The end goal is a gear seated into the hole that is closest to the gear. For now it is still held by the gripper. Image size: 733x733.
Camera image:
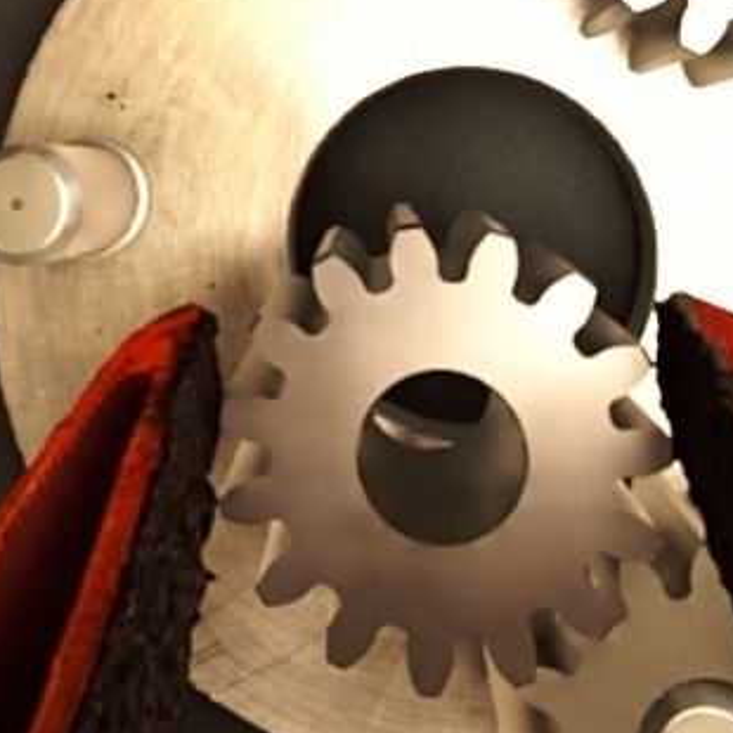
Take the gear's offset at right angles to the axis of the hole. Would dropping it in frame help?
No
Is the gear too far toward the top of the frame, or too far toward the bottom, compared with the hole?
Too far toward the bottom
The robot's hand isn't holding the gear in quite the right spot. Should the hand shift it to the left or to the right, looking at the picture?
It should shift it to the right.
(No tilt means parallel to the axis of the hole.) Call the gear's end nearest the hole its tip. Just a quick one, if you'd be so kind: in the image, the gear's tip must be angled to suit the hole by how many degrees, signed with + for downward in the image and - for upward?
+2.3°
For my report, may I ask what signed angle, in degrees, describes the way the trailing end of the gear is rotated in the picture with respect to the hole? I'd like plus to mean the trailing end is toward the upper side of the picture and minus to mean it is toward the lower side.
-2.3°
